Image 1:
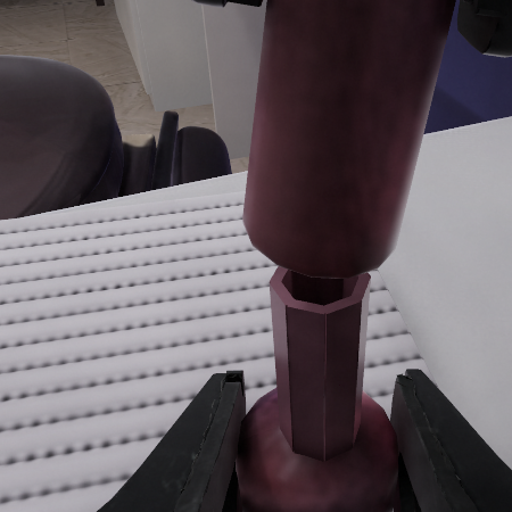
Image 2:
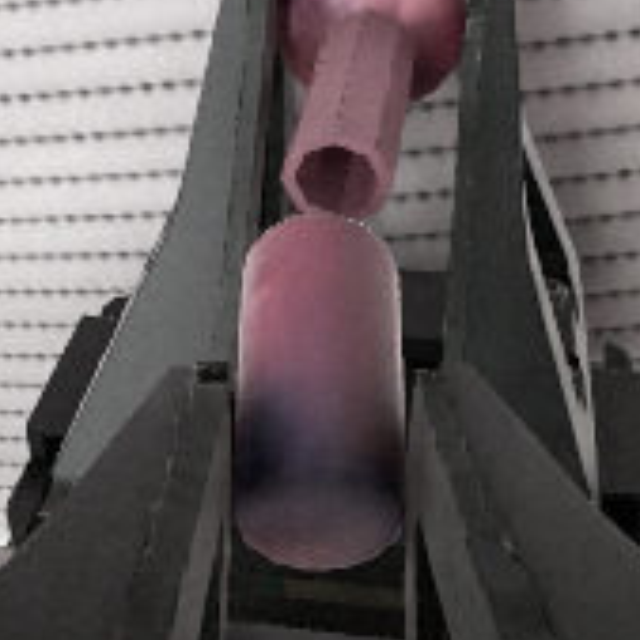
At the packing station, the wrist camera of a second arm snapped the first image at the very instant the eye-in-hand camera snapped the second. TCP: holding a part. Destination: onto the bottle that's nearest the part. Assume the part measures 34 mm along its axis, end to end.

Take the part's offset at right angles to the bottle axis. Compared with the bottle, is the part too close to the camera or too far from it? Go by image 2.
Too far
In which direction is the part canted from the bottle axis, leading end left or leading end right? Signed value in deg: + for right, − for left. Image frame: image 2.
-7.6
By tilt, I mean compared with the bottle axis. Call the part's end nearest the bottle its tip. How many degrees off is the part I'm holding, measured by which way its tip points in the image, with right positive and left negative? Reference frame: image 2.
-7.6°
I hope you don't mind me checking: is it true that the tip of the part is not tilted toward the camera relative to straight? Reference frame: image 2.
Yes
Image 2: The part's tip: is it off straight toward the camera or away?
Away, by 3.0°.
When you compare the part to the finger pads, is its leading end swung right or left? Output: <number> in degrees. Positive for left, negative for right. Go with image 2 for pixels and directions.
-0.1
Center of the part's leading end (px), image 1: x=318, y=233
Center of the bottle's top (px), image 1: x=320, y=279
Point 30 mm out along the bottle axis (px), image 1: x=323, y=21
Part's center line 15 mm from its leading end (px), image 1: x=343, y=94
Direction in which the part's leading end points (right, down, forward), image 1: [-0.14, 0.78, 0.60]
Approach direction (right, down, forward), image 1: [0.00, 0.77, 0.64]
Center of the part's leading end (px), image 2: x=319, y=273
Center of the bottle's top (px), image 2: x=337, y=180
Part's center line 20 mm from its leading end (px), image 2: x=319, y=408
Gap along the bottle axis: 1.02 cm
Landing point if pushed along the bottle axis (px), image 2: x=332, y=215
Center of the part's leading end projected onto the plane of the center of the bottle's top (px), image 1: x=318, y=305
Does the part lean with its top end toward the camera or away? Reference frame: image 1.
away
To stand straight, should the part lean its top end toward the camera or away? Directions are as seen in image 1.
toward
